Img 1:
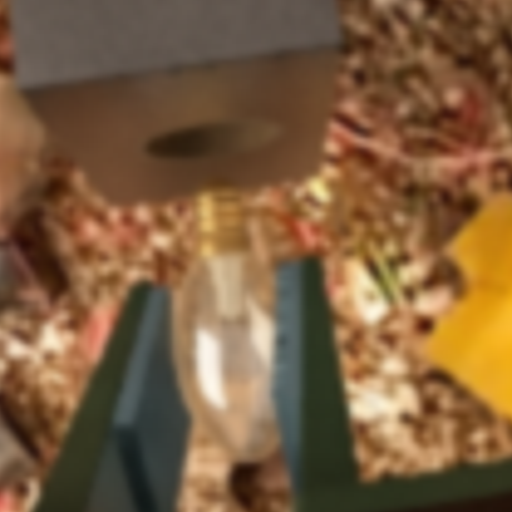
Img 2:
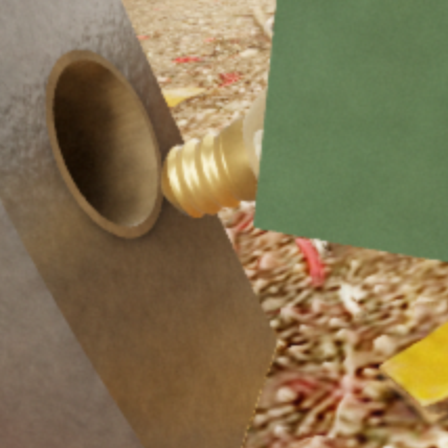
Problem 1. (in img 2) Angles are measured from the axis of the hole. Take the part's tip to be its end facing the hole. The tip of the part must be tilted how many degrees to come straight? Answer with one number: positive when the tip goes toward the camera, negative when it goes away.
+2°

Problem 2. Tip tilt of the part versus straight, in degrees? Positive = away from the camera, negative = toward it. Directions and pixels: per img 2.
+2°

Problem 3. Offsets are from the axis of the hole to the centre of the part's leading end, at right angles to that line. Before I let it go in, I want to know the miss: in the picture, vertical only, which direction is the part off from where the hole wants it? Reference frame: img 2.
Down

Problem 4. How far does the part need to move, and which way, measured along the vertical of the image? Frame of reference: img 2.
7.8 mm toward the top

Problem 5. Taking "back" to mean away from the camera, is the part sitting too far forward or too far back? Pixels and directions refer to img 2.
too far back

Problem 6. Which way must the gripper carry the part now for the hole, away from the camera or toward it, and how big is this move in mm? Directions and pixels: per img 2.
Toward the camera, 1.3 mm.

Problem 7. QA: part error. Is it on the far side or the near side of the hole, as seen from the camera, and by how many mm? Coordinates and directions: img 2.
Far side, 1.3 mm
